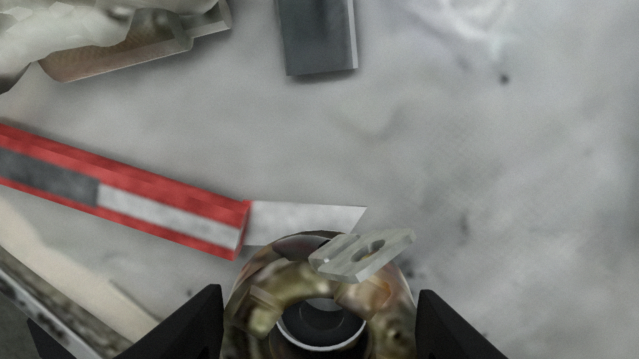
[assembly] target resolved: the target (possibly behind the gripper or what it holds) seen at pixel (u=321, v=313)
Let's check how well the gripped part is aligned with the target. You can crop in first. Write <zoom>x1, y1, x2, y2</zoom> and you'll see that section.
<zoom>230, 99, 490, 359</zoom>
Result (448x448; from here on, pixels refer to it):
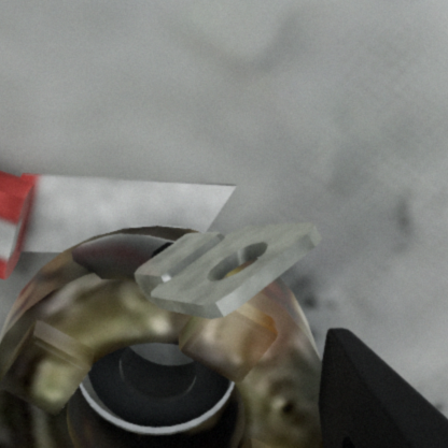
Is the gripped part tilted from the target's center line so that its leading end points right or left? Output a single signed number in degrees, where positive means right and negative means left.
-7.2
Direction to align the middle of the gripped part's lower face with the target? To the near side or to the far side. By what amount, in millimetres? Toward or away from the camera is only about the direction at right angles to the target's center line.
4 mm to the far side
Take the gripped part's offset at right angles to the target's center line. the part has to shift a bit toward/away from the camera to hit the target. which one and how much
away, 4 mm
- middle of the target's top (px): (157, 370)
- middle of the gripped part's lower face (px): (156, 361)
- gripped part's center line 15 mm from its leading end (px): (155, 419)
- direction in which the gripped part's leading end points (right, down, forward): [0.01, -0.31, 0.95]
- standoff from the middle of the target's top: 3 mm
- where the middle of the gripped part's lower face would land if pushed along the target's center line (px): (158, 350)
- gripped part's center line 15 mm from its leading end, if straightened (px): (143, 417)
